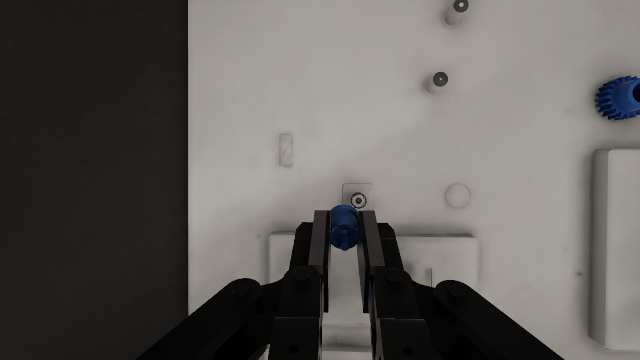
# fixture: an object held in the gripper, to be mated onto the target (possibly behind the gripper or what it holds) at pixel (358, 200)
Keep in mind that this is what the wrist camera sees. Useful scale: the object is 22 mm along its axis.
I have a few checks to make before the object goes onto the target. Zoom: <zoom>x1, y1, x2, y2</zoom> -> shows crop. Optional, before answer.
<zoom>290, 180, 390, 280</zoom>
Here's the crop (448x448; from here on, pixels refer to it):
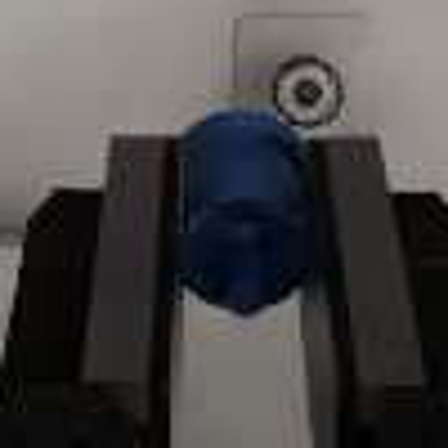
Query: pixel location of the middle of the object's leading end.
(239, 168)
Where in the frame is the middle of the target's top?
(308, 94)
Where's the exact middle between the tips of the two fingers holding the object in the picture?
(242, 261)
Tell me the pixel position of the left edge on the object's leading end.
(167, 168)
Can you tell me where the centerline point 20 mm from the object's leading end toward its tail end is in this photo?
(243, 287)
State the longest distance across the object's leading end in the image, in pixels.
144 px
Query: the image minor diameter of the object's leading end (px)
120 px
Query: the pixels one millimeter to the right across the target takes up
8.4
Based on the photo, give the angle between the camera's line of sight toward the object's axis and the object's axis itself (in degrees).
32 degrees
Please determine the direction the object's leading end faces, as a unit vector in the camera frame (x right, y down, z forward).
[0.04, -0.45, 0.89]
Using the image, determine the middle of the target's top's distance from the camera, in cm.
20.8 cm
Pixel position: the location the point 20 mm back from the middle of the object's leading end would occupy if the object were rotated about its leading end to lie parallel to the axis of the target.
(238, 193)
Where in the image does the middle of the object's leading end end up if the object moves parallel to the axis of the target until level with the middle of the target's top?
(241, 135)
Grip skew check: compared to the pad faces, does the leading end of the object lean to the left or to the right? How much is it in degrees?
0 degrees
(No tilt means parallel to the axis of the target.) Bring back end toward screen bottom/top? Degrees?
Toward screen top, 26°
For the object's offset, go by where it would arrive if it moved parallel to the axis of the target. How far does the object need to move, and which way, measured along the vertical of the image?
5.0 mm toward the top
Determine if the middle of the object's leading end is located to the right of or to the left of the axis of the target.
left
